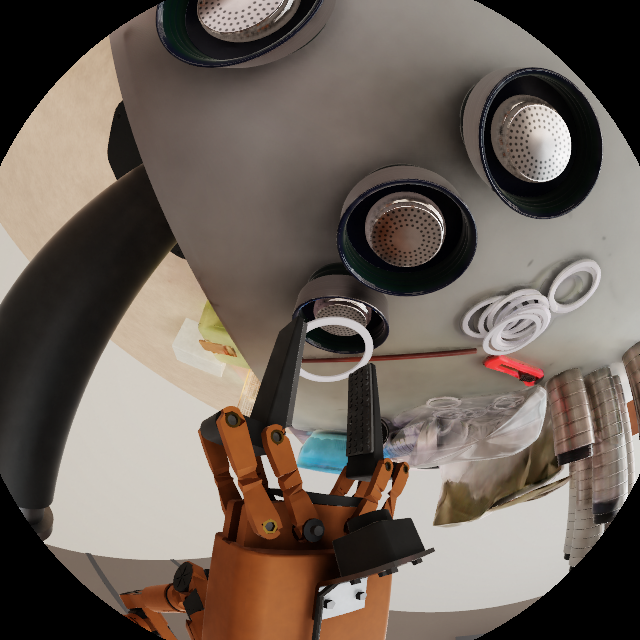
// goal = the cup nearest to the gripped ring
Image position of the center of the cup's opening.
(339, 329)
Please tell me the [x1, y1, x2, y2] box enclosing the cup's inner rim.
[294, 298, 386, 353]
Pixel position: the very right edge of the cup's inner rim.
(385, 337)
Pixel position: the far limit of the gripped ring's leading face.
(328, 380)
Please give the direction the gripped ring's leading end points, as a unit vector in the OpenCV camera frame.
[-0.08, -0.59, 0.81]
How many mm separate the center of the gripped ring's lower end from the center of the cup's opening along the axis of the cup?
16 mm
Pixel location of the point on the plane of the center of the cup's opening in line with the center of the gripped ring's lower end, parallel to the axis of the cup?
(333, 332)
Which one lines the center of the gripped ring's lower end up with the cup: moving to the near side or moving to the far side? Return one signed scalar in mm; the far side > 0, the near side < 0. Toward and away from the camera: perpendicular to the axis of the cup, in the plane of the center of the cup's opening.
-4
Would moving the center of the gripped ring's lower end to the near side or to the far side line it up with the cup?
near side
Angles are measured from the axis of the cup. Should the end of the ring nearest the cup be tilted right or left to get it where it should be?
right
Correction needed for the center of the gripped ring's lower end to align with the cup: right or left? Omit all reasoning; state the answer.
right
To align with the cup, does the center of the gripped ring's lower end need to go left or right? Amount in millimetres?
4 mm right
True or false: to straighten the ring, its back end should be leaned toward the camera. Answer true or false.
false
